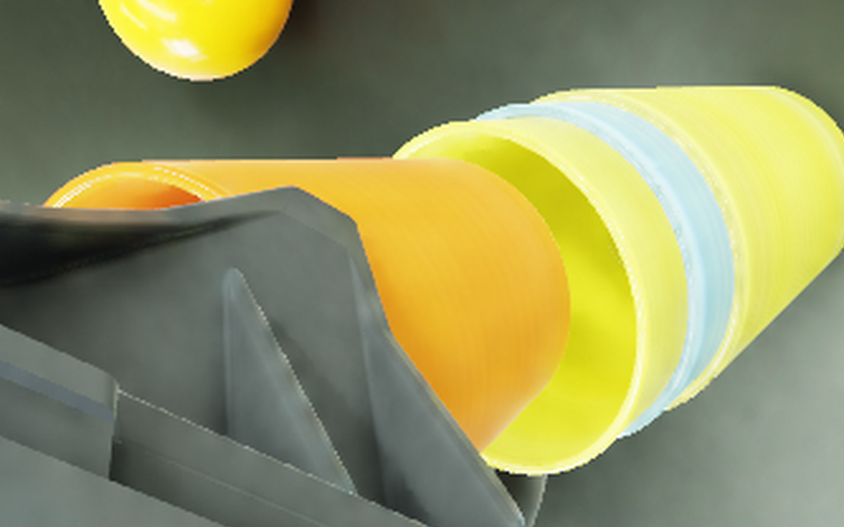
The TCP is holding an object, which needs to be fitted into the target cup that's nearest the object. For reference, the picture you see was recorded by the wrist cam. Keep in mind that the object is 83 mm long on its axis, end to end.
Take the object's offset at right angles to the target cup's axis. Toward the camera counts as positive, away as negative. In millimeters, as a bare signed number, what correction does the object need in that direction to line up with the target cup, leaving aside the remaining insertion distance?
-4.2

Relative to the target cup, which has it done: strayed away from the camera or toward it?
toward

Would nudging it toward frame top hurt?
Yes

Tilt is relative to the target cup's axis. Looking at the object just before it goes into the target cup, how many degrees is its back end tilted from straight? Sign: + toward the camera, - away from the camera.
+7.9°
